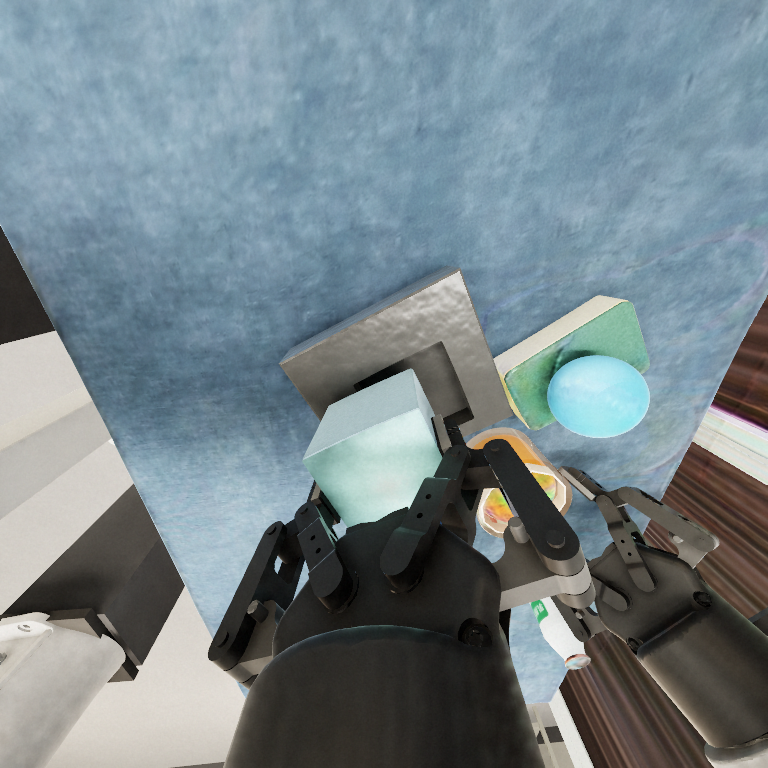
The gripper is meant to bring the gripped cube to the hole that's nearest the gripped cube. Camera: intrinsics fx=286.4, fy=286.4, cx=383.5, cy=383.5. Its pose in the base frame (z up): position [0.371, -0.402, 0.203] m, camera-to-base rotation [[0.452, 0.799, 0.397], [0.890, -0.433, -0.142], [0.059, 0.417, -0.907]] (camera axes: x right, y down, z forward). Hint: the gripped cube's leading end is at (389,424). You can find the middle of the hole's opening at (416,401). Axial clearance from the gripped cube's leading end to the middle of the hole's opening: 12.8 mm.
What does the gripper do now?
Tilt the gripped cube's back end 4 degrees to the right and 4 degrees further from the camera, pivoting on its leading end. Move the gripped cube 25 mm to the right and 7 mm nearer to the camera. Then slide it straight in.
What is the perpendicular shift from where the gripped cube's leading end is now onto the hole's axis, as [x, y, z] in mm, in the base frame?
[-0.7, 26.0, 0.0]
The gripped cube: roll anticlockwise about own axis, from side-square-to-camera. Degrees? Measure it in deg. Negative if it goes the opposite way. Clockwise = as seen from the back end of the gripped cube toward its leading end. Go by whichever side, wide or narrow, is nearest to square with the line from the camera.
27
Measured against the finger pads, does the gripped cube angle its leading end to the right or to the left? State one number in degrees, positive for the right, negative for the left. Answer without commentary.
0
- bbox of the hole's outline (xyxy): [351, 339, 475, 453]
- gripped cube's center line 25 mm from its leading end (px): (389,441)
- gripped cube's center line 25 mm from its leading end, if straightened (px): (392,443)
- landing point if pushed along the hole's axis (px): (388,415)
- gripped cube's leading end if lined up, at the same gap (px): (419,409)
